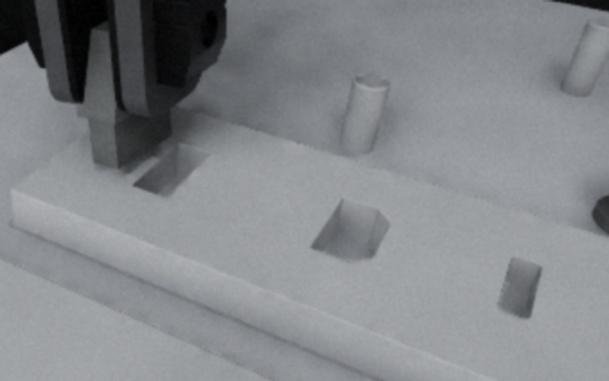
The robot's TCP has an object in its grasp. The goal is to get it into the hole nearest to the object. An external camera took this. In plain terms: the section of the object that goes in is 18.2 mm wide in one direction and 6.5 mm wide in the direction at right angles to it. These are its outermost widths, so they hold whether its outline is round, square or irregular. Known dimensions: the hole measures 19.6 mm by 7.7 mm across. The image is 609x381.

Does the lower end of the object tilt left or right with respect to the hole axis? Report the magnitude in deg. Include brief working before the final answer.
Lower end at [133, 148]
10 mm back along its center line: [129, 102]
If it were straight, that would be at [135, 104]
The difference has a component of 5.6 px left
At about 5.08 px/mm, that's 5.6 / 5.08 = 1.1 mm
Its top leans asin(1.1 / 10) = 6° that way, so its lower end points right
Answer: Right, 6°
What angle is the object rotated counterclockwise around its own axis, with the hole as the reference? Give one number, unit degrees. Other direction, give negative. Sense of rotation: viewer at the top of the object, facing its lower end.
-7
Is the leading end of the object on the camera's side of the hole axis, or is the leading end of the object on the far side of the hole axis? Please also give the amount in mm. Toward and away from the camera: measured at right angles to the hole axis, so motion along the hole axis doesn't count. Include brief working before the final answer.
Lower end at [133, 148], hole at [173, 168]
Gap along the axis ≈ 1.6 mm
Pushed straight in, it lands at [133, 155]
Its miss has a component of 11.0 px away from the camera
Scale that way ≈ 2.61 px/mm
Offset = 11.0 / 2.61 = 4.2 mm
Answer: Far side, 4.2 mm
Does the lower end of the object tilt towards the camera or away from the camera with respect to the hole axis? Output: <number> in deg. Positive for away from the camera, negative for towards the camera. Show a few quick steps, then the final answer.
If it were straight, the object would be seen about 59° from end-on
It's seen about 65° from end-on
Its top leans 65 - 59 = 6° away from the camera, so its lower end points towards the camera
Answer: -6
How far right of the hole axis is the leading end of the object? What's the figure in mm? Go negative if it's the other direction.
-8.2
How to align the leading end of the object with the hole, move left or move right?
Right
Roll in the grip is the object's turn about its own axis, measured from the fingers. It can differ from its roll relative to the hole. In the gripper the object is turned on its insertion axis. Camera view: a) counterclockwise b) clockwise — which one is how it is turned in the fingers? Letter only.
b
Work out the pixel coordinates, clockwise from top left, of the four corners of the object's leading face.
[92, 162], [147, 129], [172, 135], [118, 169]
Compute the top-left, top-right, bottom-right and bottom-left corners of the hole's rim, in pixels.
[131, 184], [179, 142], [211, 152], [166, 197]
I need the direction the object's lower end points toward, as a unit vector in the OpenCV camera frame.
[0.07, 0.85, 0.52]
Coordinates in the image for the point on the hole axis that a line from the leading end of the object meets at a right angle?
[173, 161]
